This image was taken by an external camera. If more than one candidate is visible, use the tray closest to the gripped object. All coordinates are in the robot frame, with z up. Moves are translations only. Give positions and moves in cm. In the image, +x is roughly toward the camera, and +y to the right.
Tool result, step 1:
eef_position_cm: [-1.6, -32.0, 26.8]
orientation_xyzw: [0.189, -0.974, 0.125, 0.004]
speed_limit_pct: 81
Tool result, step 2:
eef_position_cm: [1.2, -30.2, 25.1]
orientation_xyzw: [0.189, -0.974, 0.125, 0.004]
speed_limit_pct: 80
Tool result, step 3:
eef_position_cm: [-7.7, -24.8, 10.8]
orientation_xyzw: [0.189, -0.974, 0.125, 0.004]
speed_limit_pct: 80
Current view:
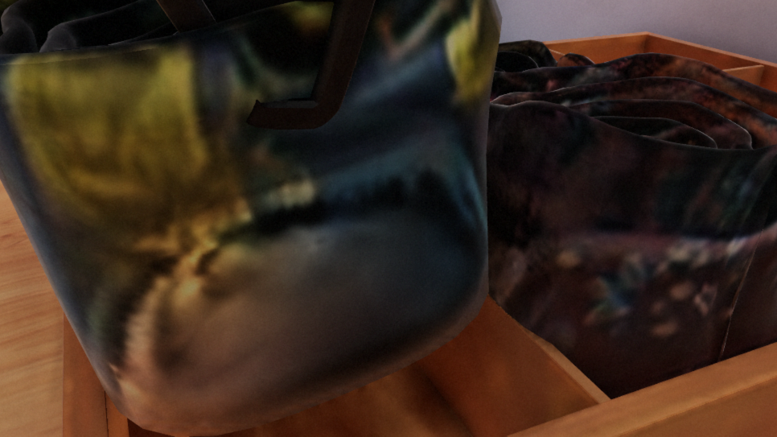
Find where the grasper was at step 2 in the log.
[1.2, -30.2, 25.1]
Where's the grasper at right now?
[-7.7, -24.8, 10.8]
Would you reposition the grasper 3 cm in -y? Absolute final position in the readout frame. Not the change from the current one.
[-7.7, -27.8, 10.8]
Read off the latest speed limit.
80%
